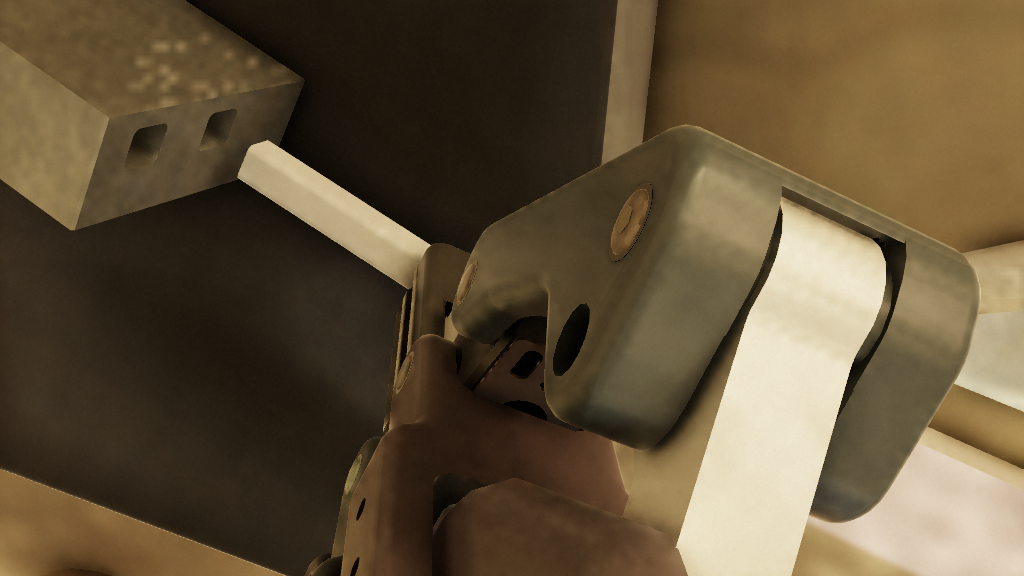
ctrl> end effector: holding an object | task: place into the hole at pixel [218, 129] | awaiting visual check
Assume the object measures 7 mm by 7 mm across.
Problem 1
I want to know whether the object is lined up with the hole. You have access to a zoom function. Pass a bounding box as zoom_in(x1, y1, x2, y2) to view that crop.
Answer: zoom_in(150, 50, 400, 300)
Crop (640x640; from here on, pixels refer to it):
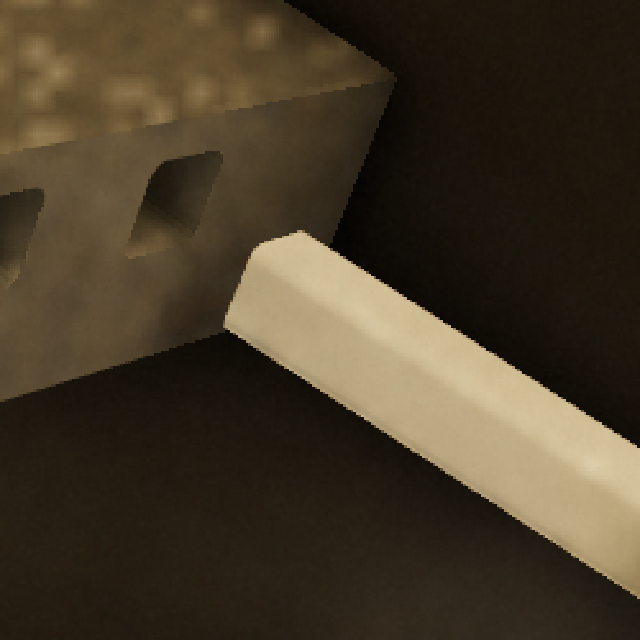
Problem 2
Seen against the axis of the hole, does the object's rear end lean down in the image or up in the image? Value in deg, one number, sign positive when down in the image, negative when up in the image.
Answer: -1
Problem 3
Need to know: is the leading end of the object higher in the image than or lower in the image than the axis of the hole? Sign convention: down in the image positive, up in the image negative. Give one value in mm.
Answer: 0.8
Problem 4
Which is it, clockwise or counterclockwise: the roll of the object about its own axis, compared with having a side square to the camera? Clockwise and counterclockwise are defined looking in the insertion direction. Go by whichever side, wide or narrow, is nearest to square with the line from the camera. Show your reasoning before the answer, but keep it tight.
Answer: Across its leading end, its midline runs from (247, 321) to (282, 237)
Square to the camera, that would run from (237, 321) to (292, 237)
So it's rolled about 27° counterclockwise
Answer: counterclockwise
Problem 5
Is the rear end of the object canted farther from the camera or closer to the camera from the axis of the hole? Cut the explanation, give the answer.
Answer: farther
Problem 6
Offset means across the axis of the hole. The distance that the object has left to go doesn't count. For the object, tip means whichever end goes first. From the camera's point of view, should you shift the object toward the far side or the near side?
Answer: The near side
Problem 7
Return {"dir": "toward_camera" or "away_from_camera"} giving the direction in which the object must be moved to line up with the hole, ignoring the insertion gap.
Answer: {"dir": "toward_camera"}
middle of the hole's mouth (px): (174, 203)
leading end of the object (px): (264, 279)
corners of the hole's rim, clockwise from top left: (156, 162), (227, 147), (192, 242), (120, 261)
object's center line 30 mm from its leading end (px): (617, 508)
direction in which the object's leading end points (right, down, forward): [-0.83, -0.54, 0.12]
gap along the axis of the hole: 5.5 mm
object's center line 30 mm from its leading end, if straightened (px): (606, 514)
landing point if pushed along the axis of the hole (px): (204, 238)
